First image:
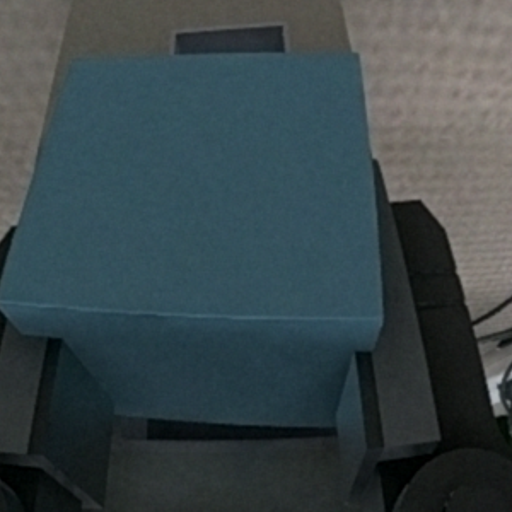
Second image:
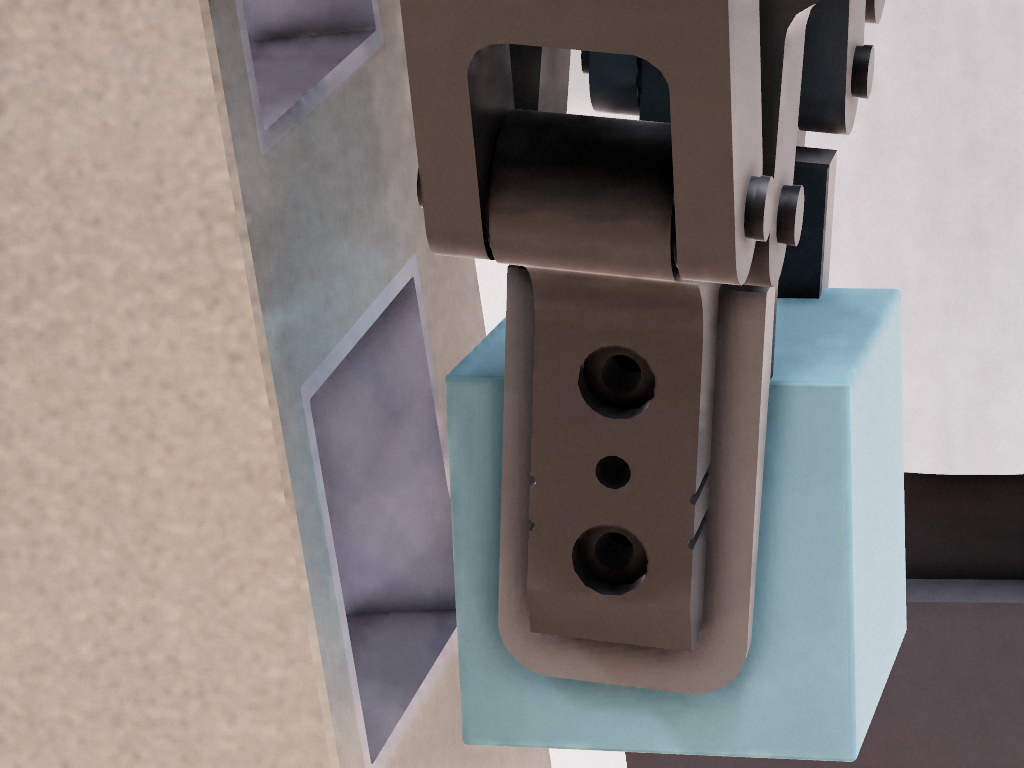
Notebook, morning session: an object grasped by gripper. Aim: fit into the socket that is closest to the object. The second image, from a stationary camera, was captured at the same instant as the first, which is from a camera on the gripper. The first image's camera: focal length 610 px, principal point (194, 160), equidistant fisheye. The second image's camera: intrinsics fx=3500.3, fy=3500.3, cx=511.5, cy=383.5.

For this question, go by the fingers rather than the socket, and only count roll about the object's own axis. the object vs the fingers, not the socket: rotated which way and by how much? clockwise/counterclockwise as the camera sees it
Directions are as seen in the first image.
clockwise, 5°
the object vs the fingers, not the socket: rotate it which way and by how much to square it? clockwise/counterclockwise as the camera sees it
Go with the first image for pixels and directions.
counterclockwise, 5°
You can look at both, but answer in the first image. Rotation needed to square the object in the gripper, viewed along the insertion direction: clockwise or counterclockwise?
Counterclockwise
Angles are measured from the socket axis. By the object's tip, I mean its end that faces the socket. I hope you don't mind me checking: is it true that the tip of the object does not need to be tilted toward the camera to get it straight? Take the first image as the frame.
Yes
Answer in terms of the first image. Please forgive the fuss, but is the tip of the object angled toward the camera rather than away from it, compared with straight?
Yes
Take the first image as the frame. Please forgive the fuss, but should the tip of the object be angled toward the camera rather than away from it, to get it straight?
No
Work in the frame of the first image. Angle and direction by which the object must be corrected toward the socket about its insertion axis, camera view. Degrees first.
4° counterclockwise
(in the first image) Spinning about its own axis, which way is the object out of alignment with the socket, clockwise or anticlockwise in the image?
It's out clockwise.
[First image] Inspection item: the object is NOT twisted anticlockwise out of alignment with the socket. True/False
True
